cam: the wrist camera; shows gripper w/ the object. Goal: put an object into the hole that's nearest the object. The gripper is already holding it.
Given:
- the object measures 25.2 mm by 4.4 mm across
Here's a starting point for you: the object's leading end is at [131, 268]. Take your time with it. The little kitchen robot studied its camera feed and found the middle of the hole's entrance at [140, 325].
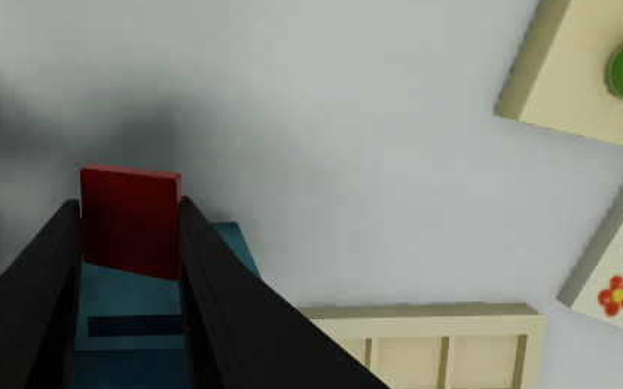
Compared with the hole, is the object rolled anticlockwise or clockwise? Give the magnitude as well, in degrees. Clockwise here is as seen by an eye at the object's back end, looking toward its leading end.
21° clockwise

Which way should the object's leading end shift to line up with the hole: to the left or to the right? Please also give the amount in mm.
2 mm right

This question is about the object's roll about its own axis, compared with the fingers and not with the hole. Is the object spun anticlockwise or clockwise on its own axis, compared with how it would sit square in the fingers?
clockwise

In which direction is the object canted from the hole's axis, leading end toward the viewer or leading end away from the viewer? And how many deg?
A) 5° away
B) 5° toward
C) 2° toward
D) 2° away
C

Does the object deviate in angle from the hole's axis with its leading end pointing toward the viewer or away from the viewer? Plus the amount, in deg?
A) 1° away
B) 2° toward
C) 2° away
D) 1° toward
B
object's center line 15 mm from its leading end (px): [130, 211]
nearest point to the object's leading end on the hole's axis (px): [137, 267]
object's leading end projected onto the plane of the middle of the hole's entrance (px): [133, 326]
